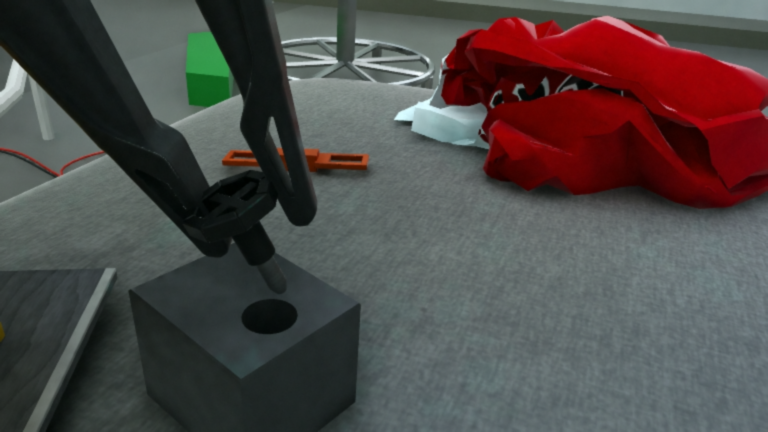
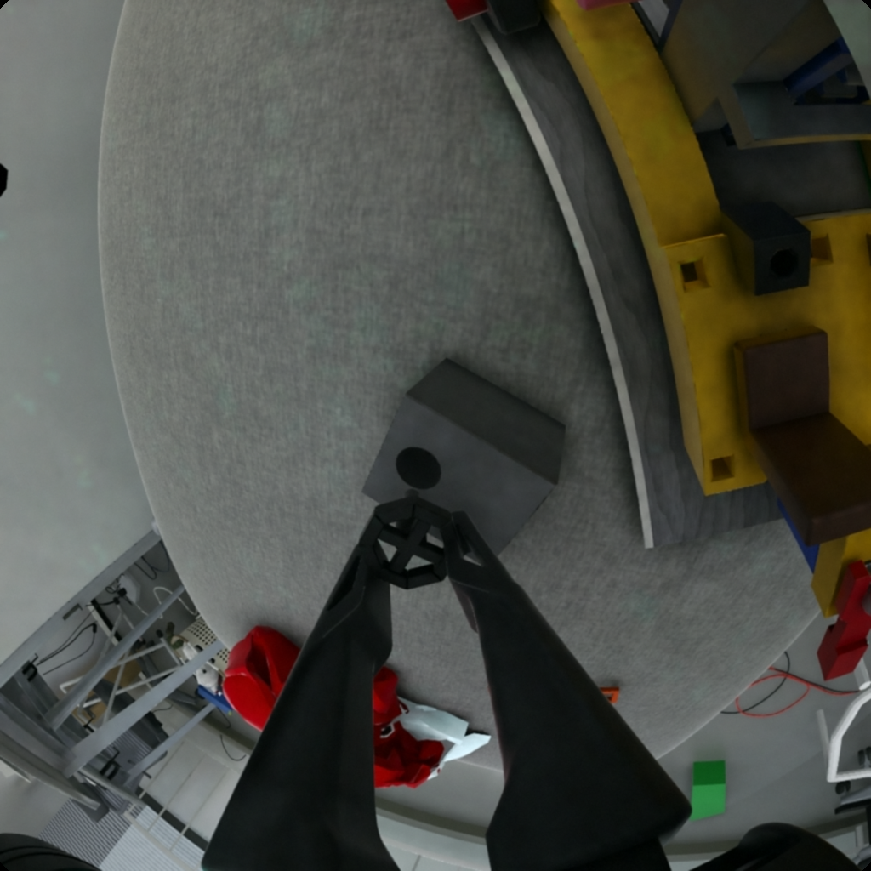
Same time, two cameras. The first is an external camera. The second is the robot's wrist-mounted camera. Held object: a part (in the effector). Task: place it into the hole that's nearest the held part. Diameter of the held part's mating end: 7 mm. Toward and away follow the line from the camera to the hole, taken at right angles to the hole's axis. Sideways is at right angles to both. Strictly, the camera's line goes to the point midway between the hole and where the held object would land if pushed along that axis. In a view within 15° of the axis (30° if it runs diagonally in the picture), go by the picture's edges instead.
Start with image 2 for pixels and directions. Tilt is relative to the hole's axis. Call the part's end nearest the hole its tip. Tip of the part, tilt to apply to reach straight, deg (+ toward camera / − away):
19.7°
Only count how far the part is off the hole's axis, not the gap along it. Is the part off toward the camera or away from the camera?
away from the camera
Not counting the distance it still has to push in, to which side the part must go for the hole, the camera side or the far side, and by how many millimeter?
To the camera side, 5.3 mm.
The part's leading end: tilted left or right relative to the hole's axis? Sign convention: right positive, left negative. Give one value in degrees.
-12.9
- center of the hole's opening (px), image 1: (269, 315)
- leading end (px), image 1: (282, 291)
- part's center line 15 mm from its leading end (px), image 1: (253, 242)
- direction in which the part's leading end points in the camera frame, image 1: [0.33, 0.79, 0.52]
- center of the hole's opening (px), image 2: (418, 468)
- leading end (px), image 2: (411, 492)
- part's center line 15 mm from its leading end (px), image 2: (411, 520)
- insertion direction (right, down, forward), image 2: [0.33, -0.43, 0.84]
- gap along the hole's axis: 3.3 mm
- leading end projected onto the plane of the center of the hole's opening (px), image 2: (416, 486)
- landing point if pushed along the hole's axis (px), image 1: (282, 302)
